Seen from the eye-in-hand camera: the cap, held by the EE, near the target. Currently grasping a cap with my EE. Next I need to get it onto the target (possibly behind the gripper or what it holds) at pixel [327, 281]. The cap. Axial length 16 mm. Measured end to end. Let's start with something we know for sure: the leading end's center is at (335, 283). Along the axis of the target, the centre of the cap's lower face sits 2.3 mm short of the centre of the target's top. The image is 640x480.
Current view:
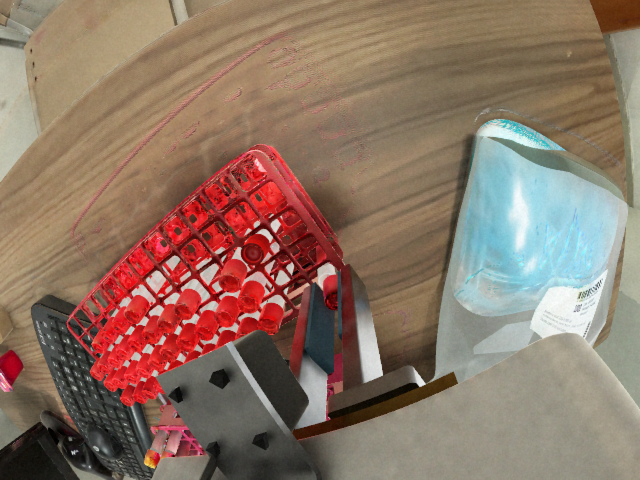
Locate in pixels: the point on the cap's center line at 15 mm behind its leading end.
(336, 300)
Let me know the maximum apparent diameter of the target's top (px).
19 px
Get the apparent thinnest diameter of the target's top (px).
17 px
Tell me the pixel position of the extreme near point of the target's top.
(326, 272)
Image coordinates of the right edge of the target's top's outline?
(336, 279)
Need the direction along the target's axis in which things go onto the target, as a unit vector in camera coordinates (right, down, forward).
[-0.04, -0.33, 0.94]
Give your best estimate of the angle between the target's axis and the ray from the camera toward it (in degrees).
27°
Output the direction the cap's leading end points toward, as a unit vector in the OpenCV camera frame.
[-0.03, -0.51, 0.86]
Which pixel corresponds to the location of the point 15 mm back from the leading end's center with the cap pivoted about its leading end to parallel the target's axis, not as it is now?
(337, 296)
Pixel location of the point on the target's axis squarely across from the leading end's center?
(327, 283)
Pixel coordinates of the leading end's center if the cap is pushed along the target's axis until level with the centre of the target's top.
(334, 281)
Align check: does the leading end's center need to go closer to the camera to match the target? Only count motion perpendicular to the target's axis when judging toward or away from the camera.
Yes
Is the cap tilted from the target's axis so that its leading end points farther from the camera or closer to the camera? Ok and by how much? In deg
Closer, 11°
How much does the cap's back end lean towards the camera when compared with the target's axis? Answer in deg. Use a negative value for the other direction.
-11
